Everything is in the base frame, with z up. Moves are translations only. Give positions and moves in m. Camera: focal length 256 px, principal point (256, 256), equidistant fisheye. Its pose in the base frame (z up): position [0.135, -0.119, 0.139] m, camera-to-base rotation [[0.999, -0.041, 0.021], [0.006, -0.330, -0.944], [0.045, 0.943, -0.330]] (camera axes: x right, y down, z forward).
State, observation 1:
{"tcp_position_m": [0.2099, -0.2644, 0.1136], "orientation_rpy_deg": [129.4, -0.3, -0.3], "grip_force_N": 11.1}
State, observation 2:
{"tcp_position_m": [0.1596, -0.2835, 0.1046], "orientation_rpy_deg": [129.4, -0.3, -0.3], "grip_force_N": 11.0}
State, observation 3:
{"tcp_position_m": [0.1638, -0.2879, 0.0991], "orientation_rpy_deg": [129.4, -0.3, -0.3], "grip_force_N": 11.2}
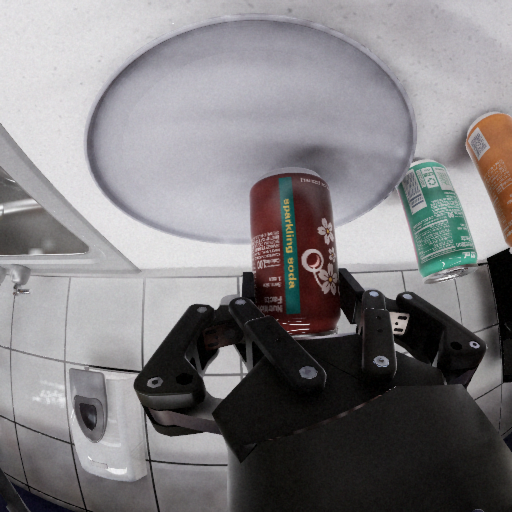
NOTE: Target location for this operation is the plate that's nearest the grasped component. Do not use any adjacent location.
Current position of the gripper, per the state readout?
[0.1638, -0.2879, 0.0991]
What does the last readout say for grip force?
11.2 N
